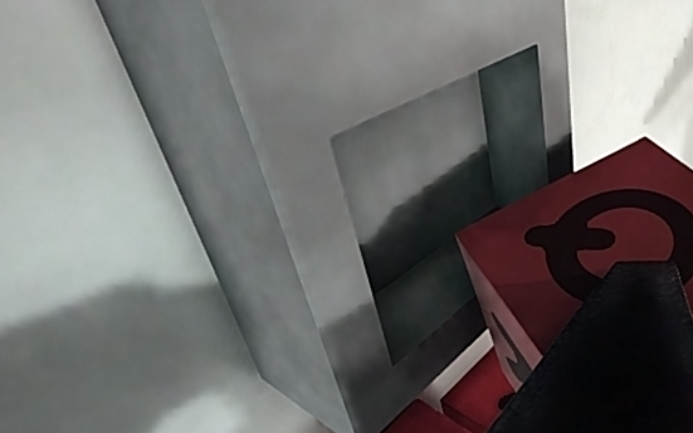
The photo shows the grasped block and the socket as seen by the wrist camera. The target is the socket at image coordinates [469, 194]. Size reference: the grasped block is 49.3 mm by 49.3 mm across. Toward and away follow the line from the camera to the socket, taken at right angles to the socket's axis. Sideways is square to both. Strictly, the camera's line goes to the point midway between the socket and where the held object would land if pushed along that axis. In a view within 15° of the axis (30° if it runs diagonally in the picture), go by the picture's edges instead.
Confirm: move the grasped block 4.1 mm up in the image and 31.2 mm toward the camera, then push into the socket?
Not yet. Swing the grasped block's back end 19° up in the image and 13° away from the camera, pivoting on its leading end. Twist it 9° clockwise, as seen from its back end. Then make that move, and guide it straight in.
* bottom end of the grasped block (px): (572, 254)
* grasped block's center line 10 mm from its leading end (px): (594, 279)
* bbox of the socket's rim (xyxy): [328, 43, 552, 367]
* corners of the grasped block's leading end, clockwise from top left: (453, 232), (645, 134), (653, 270), (501, 369)
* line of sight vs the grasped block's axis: 52°
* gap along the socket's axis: 11.1 mm
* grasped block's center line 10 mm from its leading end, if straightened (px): (606, 268)
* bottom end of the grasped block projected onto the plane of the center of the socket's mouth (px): (536, 240)
